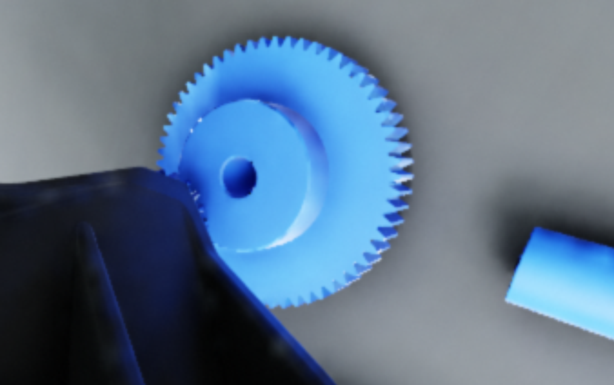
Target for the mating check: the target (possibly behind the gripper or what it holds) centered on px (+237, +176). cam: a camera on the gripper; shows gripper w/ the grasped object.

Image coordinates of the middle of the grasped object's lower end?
(165, 215)

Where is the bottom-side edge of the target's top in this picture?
(244, 252)

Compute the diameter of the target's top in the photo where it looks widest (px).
153 px

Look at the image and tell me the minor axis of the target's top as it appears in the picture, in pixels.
133 px

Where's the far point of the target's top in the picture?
(177, 183)

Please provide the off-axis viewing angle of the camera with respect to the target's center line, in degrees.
30.4°

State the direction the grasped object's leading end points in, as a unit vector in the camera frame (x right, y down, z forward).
[0.47, -0.32, 0.82]

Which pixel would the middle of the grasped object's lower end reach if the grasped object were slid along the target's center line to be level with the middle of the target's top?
(176, 214)

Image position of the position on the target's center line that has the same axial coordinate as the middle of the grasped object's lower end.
(227, 177)

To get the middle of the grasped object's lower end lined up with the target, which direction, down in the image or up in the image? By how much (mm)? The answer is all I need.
Up, 7.3 mm

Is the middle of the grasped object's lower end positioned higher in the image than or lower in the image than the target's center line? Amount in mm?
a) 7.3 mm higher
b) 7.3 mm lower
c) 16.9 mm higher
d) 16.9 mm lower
b

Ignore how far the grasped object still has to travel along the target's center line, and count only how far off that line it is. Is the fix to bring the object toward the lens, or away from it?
Toward the lens, 17.9 mm.

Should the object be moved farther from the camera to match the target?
No

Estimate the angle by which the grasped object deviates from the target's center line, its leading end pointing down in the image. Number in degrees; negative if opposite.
-13.5

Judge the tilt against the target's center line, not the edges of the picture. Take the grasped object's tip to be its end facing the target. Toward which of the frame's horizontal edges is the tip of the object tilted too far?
Toward the top edge

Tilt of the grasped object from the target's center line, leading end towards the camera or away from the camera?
Away

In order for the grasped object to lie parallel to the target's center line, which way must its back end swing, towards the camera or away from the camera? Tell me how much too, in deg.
Away, 6.8°
